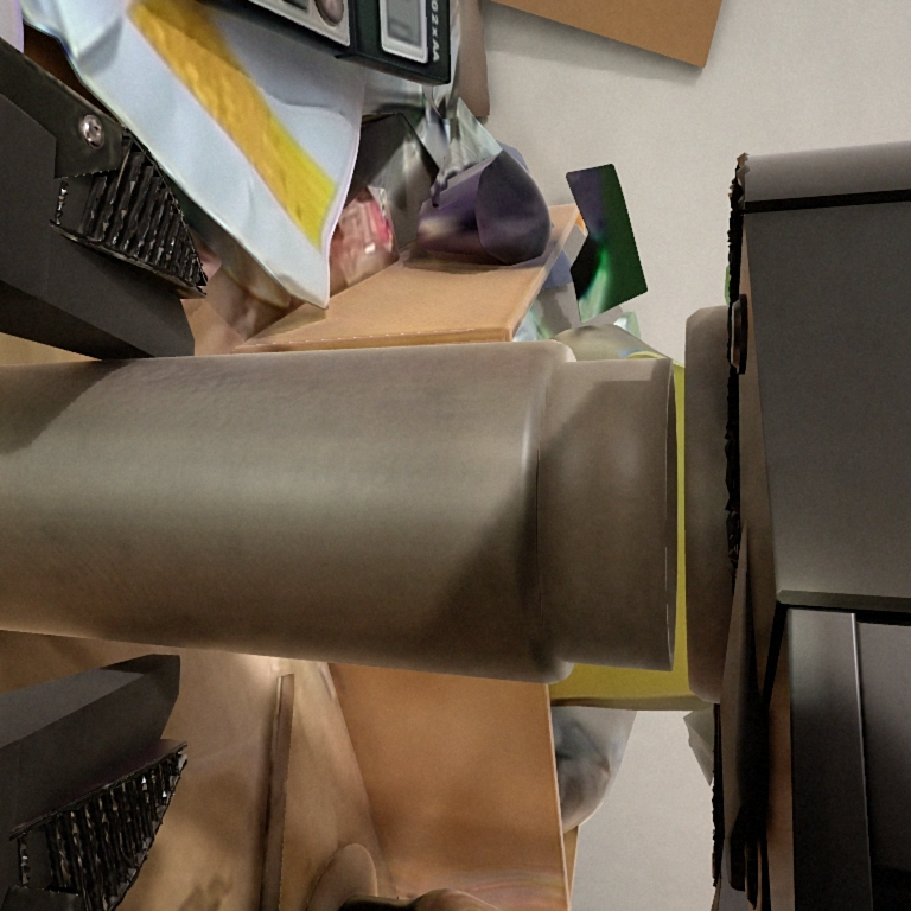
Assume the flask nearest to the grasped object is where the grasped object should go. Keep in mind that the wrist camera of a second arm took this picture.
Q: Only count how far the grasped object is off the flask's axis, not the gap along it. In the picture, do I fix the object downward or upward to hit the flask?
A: Fix it downward in the picture.
